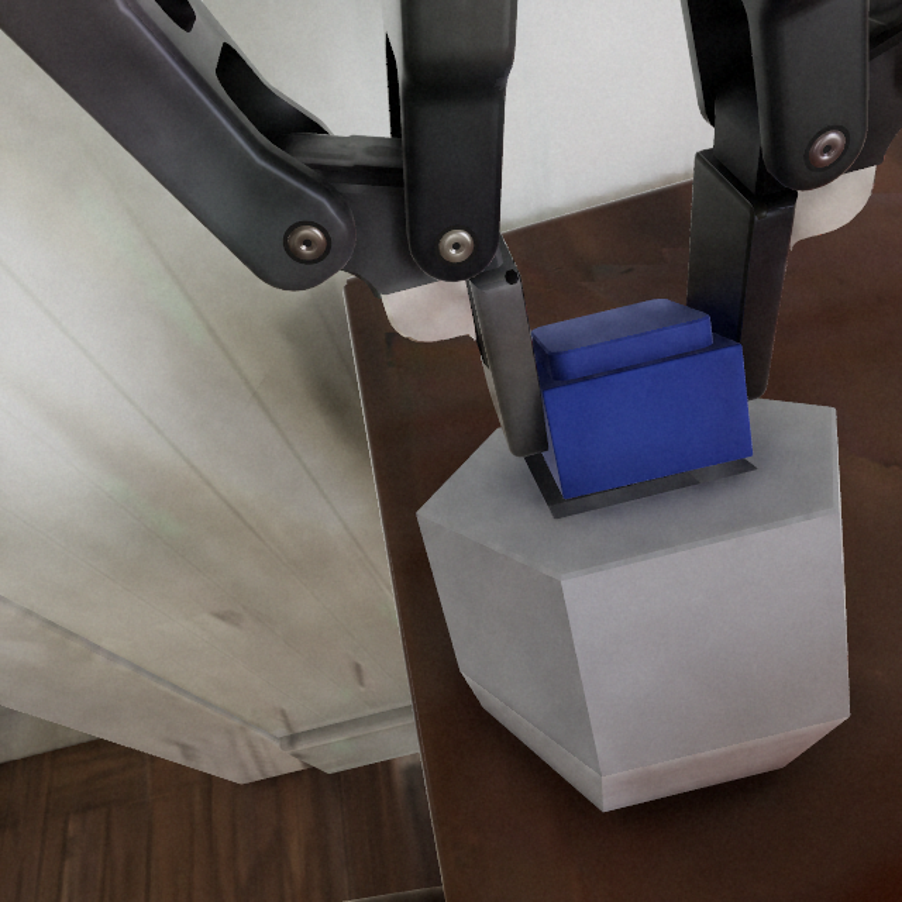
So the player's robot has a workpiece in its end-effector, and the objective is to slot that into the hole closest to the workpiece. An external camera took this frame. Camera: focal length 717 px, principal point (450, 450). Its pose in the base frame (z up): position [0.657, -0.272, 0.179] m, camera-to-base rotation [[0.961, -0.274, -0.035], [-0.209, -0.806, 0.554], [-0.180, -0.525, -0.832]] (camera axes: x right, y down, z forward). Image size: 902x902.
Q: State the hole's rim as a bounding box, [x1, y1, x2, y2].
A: [519, 410, 758, 519]
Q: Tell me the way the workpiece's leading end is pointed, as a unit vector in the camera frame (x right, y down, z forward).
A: [0.23, 0.92, 0.31]
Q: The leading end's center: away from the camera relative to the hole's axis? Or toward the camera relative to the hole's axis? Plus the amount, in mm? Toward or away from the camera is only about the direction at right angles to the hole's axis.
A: toward, 0.5 mm
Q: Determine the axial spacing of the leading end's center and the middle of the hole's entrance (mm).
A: 1.9 mm
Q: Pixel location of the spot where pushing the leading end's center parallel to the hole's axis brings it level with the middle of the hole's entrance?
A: (633, 458)
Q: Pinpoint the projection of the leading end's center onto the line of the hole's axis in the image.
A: (623, 448)
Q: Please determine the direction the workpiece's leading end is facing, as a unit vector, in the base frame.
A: [-0.04, -0.62, -0.79]
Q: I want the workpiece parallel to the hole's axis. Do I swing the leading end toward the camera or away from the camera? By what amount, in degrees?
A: away, 1.6 deg
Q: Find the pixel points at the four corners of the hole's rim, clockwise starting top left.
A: (519, 449), (679, 410), (758, 469), (554, 519)
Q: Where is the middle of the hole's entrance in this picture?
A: (624, 458)
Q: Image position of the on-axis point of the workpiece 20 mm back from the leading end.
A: (615, 343)
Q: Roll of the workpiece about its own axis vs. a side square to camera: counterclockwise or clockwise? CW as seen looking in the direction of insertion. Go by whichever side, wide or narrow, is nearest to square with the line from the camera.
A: counterclockwise
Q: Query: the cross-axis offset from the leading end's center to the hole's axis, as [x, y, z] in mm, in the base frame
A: [-1.4, 0.7, -0.5]
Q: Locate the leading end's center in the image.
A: (632, 448)
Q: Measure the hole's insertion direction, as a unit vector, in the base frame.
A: [-0.04, -0.59, -0.80]
